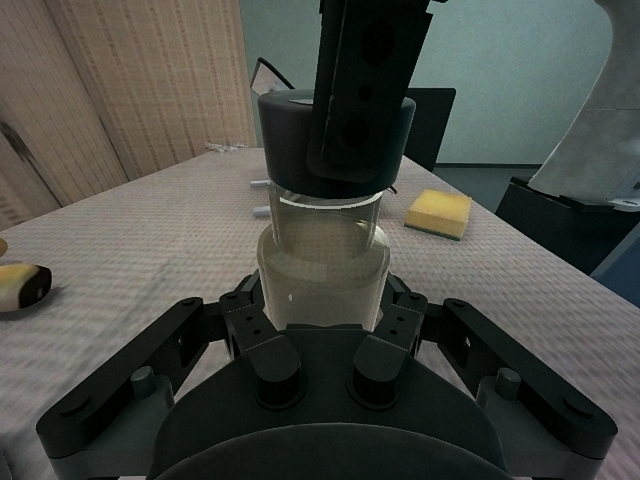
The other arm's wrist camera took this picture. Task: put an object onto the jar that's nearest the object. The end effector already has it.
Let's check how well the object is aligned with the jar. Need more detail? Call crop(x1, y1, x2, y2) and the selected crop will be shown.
crop(210, 60, 430, 280)
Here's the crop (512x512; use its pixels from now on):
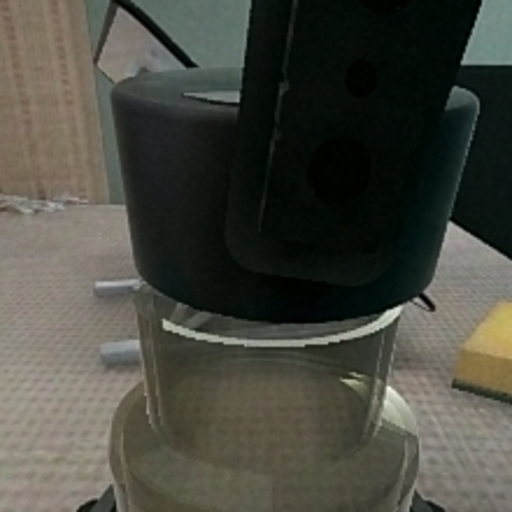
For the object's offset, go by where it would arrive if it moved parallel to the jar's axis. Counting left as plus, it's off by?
-3.0 mm
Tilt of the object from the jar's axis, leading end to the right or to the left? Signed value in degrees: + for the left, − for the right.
+1
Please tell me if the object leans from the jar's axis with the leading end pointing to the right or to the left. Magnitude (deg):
Left, 1 degree
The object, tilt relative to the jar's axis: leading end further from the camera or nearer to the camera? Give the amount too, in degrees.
Further, 8 degrees
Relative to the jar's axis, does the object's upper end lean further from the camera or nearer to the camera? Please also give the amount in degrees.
Nearer, 8 degrees
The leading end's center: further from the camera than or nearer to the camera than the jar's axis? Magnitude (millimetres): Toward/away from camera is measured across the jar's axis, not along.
Further, 1.0 mm
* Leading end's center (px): [283, 251]
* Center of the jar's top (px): [267, 292]
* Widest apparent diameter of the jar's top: 269 px
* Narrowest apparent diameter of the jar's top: 88 px
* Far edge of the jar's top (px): [269, 258]
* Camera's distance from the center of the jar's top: 10.7 cm
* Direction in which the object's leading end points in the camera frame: [-0.02, 0.76, 0.65]
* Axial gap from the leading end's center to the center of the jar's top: 8.3 mm
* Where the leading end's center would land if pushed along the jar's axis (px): [281, 291]
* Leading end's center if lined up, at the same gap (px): [268, 252]
